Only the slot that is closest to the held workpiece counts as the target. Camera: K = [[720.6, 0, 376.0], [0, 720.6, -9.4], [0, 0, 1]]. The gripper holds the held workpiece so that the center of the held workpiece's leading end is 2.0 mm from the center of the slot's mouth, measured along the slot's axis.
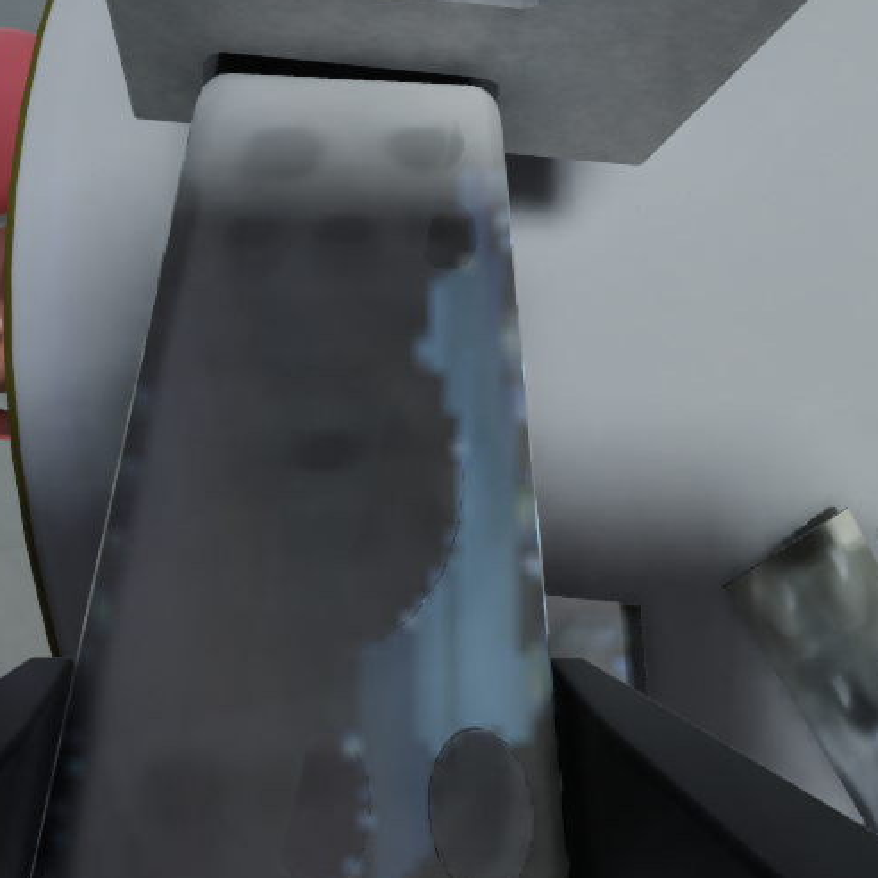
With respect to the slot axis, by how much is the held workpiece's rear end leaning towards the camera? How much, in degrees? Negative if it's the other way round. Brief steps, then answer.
If it were straight, the held workpiece would be seen about 60° from end-on
It's seen about 59° from end-on
Its rear end leans 60 - 59 = 1° nearer to the camera, so its leading end points further from the camera
So: 1

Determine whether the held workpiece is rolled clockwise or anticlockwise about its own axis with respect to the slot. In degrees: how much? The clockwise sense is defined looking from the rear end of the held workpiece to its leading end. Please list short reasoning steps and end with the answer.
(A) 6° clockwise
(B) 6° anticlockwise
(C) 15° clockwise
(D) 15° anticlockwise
Across its leading end, its midline runs from (214, 90) to (483, 104)
Matched to the slot, that would run from (213, 83) to (481, 111)
So it's rolled about 6° anticlockwise
So: B

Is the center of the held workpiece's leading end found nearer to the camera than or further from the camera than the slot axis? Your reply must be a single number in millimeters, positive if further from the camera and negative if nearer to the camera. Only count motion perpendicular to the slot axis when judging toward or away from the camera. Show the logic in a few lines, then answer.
Leading end at (349, 97), slot at (349, 93)
Gap along the axis ≈ 2.0 mm
Pushed straight in, it lands at (350, 86)
Its miss has a component of 7.7 px nearer to the camera
Scale that way ≈ 3.37 px/mm
Offset = 7.7 / 3.37 = 2.3 mm
So: -2.3

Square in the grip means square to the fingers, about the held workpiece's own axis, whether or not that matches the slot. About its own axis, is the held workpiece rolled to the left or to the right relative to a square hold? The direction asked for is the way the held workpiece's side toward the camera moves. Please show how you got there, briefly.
Across its leading end, its midline runs from (214, 90) to (483, 104)
Square in the fingers, that would run from (213, 84) to (481, 110)
So it's rolled about 5° to the left
So: left
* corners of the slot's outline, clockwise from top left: (200, 48), (506, 80), (477, 132), (204, 106)
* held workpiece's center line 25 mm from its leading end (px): (338, 266)
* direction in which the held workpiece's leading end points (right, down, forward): [0.03, -0.77, 0.64]
